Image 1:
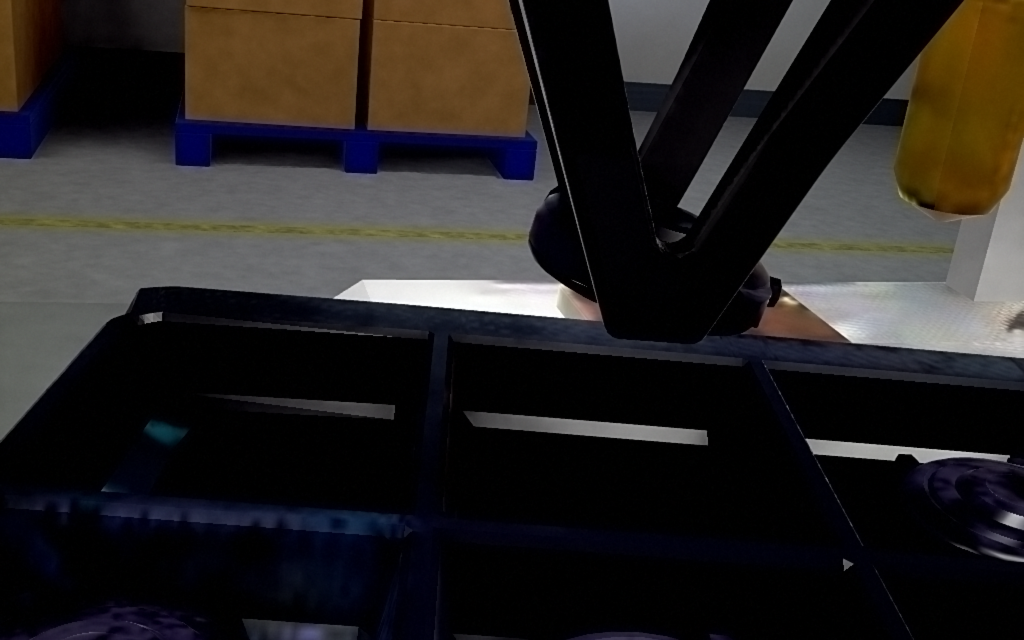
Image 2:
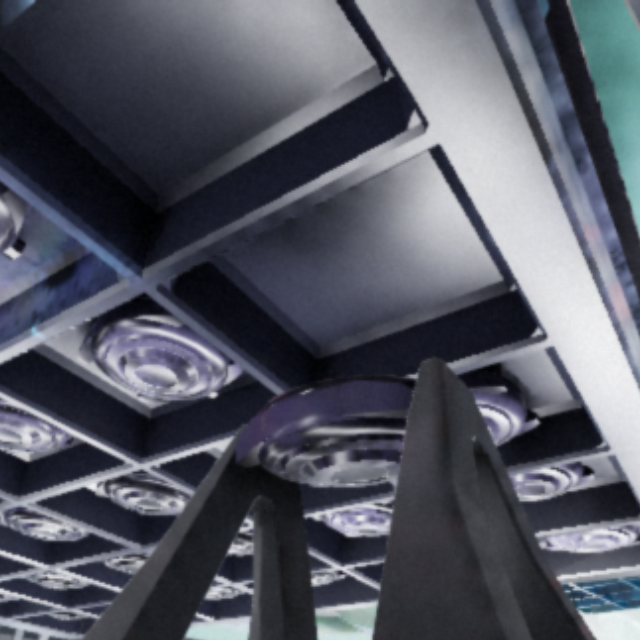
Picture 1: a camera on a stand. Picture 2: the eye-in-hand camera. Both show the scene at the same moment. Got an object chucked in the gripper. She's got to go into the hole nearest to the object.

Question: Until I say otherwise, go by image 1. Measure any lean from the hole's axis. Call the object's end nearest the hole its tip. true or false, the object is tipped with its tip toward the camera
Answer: true
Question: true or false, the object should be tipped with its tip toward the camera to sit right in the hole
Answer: false
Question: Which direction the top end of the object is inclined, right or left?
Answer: It is inclined to the right.
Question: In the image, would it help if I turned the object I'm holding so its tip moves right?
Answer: Yes
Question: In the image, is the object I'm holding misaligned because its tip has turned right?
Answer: No
